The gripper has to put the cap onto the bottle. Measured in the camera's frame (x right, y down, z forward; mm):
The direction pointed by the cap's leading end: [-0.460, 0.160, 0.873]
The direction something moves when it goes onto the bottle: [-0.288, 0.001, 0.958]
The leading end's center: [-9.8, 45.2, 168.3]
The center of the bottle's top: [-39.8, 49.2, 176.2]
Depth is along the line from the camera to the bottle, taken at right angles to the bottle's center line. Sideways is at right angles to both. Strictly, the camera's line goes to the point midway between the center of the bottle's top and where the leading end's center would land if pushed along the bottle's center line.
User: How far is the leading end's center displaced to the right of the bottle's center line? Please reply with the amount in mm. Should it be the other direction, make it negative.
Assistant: +25.1
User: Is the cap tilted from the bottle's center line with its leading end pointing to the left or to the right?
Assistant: Left
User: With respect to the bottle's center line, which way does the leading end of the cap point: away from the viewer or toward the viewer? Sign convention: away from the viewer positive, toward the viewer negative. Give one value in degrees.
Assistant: +3
